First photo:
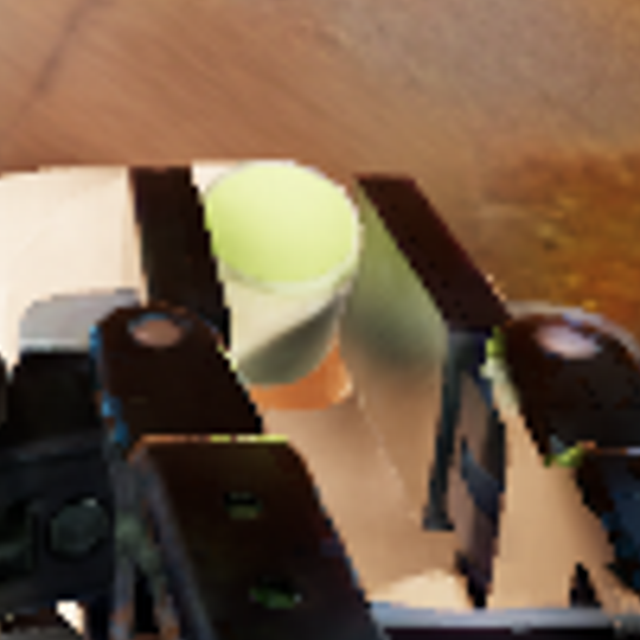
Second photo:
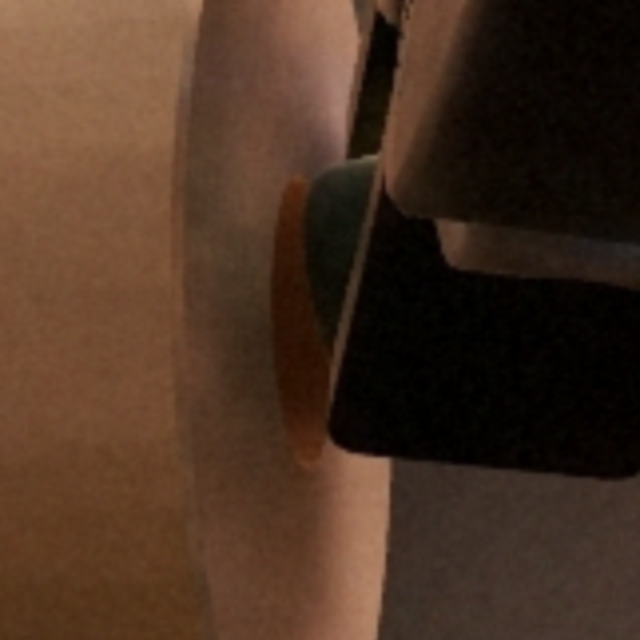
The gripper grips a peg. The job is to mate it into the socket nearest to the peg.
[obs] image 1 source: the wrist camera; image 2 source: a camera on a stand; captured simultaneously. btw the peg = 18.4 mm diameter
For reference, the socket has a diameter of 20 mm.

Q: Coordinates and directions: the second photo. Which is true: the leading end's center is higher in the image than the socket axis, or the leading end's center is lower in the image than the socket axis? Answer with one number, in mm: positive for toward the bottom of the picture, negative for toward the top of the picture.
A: -1.4

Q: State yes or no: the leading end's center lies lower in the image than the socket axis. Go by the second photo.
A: No

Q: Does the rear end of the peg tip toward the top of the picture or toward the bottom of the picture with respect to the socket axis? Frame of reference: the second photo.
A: Up

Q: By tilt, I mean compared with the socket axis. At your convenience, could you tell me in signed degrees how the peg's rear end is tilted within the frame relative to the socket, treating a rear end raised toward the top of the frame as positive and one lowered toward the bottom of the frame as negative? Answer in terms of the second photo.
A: +10°

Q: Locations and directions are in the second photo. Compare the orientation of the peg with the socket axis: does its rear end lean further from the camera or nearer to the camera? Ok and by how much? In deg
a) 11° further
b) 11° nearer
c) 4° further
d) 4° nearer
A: d

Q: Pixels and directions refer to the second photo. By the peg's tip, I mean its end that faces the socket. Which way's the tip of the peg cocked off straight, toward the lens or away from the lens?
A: Away

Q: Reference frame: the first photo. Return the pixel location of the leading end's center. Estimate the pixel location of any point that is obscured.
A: (253, 322)

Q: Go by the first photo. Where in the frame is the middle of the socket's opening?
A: (276, 344)

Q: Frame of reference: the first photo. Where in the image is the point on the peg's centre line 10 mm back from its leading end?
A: (266, 271)

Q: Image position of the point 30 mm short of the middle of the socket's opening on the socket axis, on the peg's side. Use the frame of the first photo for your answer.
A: (336, 148)

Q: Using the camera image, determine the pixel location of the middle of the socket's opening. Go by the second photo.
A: (304, 321)

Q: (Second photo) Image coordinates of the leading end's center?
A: (343, 298)

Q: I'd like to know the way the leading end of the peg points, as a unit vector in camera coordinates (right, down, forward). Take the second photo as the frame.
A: [-0.96, 0.23, 0.17]

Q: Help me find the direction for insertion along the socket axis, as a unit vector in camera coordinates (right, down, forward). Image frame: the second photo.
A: [-0.99, 0.06, 0.12]

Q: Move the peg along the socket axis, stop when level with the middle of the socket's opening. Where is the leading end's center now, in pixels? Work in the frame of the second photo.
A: (312, 300)

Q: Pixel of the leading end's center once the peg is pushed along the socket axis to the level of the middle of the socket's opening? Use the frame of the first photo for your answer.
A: (249, 335)

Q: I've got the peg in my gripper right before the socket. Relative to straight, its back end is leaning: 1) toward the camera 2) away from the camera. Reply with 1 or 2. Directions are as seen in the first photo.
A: 1

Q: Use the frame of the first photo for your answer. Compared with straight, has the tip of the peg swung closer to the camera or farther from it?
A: farther

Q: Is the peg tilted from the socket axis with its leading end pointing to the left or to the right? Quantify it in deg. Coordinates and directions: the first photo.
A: 0°
